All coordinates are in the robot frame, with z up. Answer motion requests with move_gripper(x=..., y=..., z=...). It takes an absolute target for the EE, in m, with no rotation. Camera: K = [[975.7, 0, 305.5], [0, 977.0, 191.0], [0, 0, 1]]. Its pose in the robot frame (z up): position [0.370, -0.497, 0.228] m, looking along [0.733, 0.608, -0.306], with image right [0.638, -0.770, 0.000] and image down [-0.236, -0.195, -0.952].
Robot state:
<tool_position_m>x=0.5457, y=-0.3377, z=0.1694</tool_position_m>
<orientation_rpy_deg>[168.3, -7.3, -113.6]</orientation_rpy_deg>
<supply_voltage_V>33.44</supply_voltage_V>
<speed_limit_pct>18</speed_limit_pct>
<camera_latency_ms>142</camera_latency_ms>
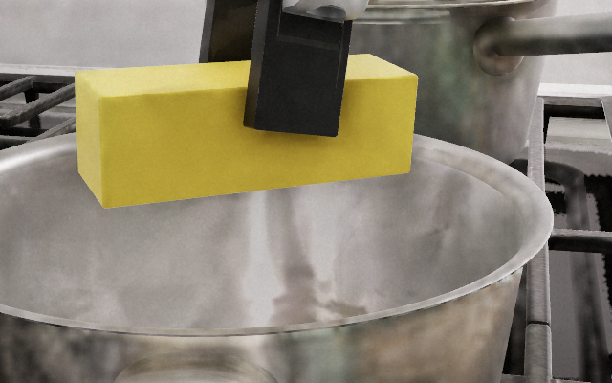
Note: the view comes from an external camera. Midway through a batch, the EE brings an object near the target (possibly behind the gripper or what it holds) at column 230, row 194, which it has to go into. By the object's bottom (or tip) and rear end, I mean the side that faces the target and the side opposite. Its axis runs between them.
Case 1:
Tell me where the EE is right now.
x=0.5457, y=-0.3377, z=0.1694

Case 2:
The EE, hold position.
move_gripper(x=0.5457, y=-0.3377, z=0.1694)
